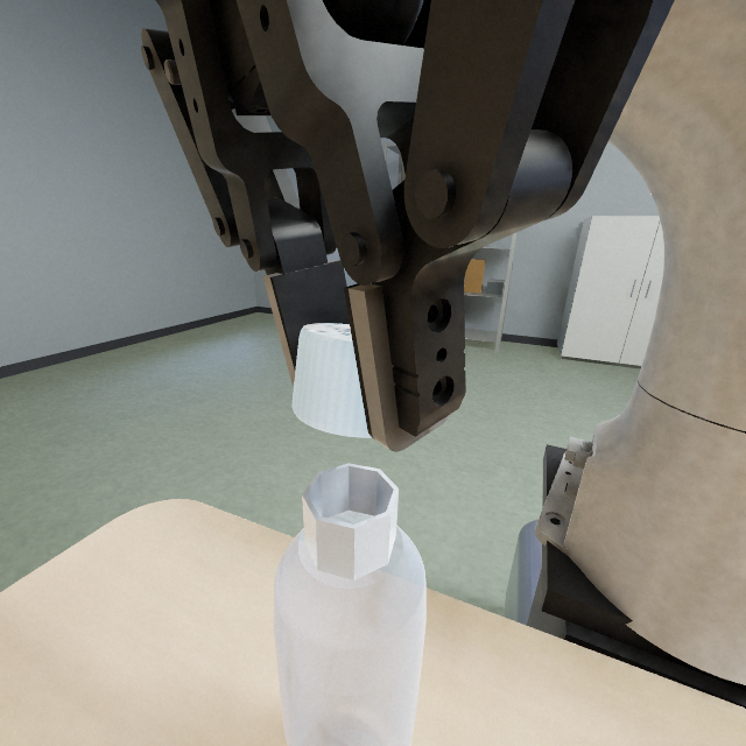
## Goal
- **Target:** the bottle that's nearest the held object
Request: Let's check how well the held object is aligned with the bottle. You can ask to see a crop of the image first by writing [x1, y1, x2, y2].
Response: [210, 320, 480, 590]
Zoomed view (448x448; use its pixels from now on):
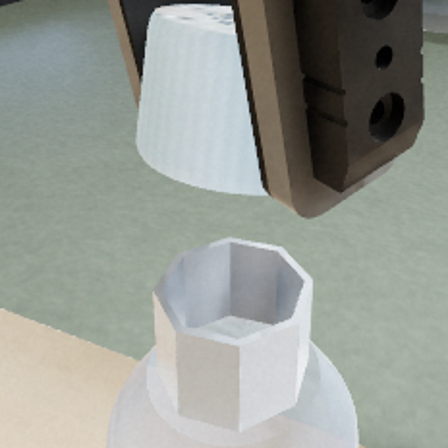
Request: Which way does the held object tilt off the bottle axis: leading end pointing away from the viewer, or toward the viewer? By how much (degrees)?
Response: toward, 6.1 deg
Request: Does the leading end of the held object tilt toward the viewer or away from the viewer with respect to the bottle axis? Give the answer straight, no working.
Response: toward
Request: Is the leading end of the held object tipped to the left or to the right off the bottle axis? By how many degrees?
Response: left, 5.8 deg
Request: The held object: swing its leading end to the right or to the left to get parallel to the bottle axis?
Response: right
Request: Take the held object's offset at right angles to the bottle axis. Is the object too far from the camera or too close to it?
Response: Too far from the camera, by 2.7 mm.
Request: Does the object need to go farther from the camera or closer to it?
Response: Closer to the camera, by 2.7 mm.
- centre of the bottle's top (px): x=234, y=284
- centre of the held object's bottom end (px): x=238, y=152
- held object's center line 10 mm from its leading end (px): x=245, y=94
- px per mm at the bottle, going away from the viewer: 3.8
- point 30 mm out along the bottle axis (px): x=234, y=132
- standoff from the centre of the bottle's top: 25.1 mm
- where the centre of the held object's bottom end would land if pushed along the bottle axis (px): x=238, y=275
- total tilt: 8.4 deg
